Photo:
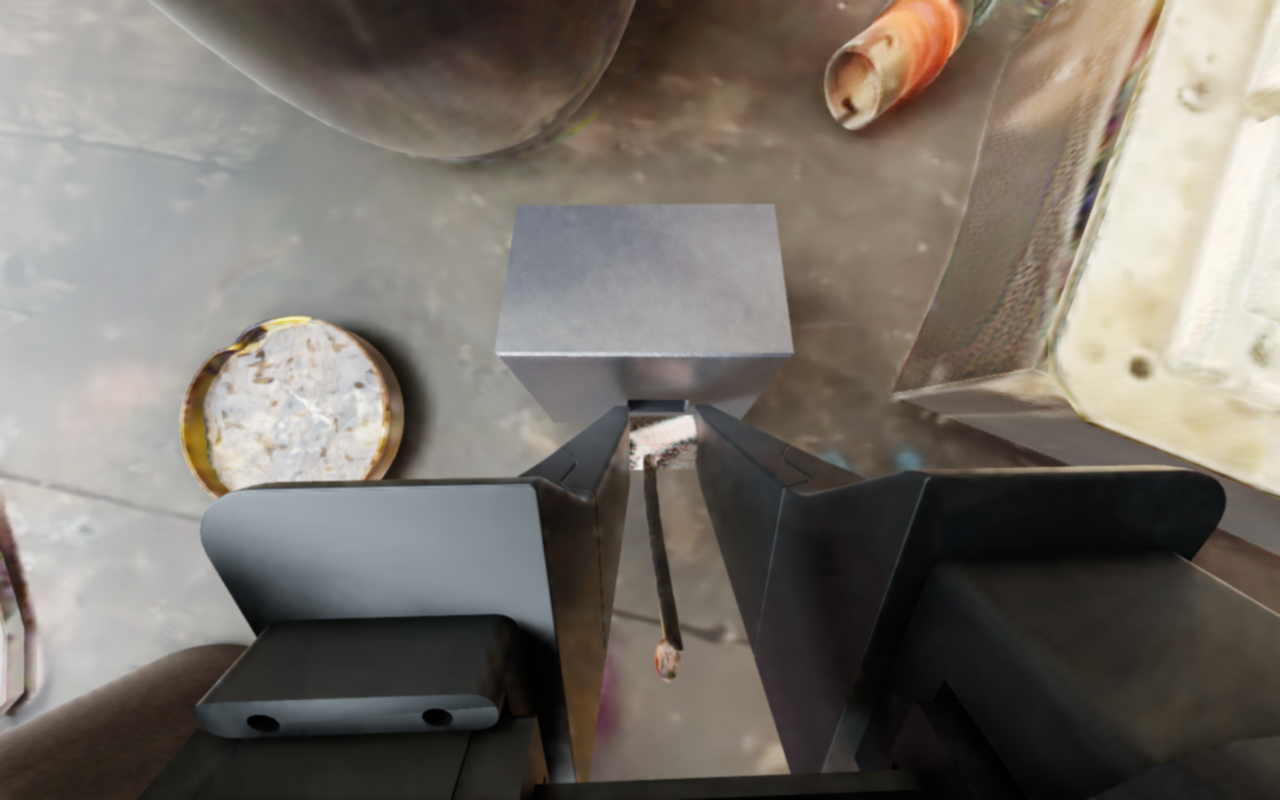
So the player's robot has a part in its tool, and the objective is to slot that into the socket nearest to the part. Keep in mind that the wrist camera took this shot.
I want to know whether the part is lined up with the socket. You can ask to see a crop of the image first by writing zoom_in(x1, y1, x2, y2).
zoom_in(440, 380, 830, 770)
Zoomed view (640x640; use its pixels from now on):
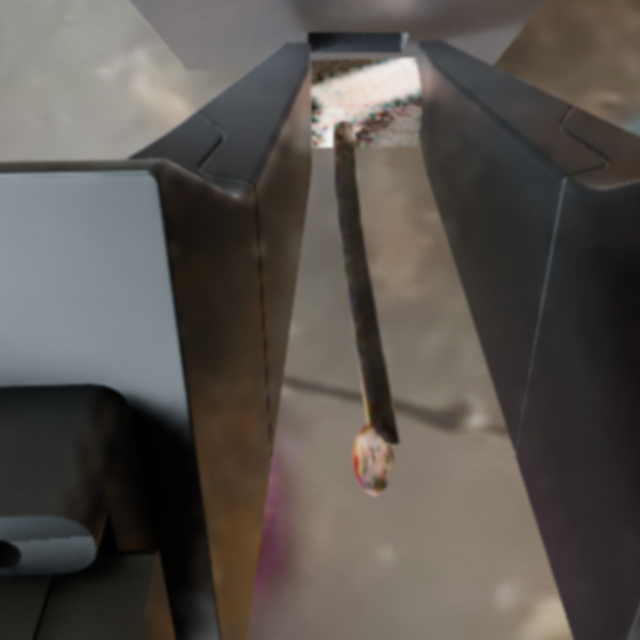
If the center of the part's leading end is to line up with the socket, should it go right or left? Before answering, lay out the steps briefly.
Leading end at x=364, y=79, socket at x=355, y=43
Gap along the axis ≈ 8.7 mm
Pushed straight in, it lands at x=363, y=31
Its miss has a component of 8.2 px right
Scale that way ≈ 5.56 px/mm
Offset = 8.2 / 5.56 = 1.5 mm
Answer: left
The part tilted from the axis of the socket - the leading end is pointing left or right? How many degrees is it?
left, 1 deg
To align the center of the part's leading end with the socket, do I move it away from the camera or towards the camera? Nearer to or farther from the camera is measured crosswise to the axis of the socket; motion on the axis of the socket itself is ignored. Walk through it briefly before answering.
Leading end at x=364, y=79, socket at x=355, y=43
Gap along the axis ≈ 8.7 mm
Pushed straight in, it lands at x=363, y=31
Its miss has a component of 11.5 px towards the camera
Scale that way ≈ 1.81 px/mm
Offset = 11.5 / 1.81 = 6.4 mm
Answer: away
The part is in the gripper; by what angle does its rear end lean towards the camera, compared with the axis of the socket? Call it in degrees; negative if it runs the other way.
26
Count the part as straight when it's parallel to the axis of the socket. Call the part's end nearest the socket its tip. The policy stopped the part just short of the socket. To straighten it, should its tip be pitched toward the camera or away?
Its tip should be pitched toward the camera.
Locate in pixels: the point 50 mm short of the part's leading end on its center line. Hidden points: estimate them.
x=372, y=407
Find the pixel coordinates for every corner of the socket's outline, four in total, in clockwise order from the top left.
x=303, y=32, x=409, y=32, x=403, y=52, x=307, y=52
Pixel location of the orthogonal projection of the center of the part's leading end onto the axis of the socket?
x=355, y=88
